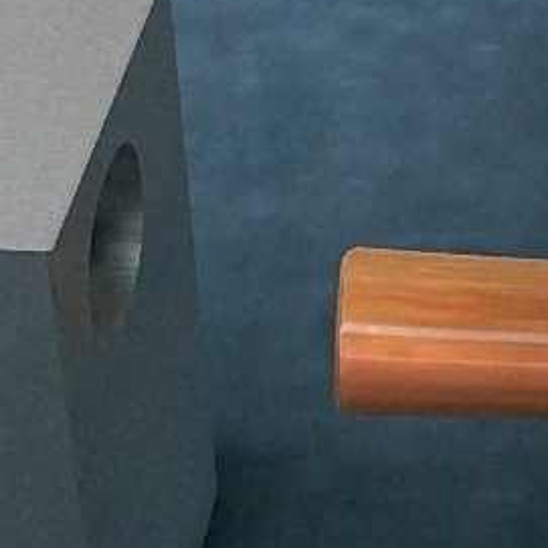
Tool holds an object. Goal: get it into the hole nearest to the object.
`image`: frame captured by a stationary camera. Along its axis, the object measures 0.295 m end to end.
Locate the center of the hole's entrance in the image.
(117, 244)
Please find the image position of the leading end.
(338, 331)
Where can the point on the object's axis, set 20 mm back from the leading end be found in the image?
(484, 336)
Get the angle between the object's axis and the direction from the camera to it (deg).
88 deg
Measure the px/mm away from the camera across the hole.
1.6
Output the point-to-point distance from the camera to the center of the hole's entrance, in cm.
34.1 cm
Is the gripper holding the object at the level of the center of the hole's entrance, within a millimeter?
no
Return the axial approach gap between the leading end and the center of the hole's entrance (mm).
30.4 mm
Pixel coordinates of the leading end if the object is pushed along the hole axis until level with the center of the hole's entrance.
(127, 320)
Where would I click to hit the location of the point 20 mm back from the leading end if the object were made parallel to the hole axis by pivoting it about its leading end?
(484, 338)
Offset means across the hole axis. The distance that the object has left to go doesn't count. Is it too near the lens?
No
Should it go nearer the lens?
Yes
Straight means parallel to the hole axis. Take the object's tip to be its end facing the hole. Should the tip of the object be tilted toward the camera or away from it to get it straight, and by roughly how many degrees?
Away from the camera, 5°
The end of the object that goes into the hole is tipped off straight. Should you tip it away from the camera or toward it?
away
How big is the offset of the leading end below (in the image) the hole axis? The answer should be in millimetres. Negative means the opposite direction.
+10.8
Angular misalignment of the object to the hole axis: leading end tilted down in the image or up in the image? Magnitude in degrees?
down, 1 deg
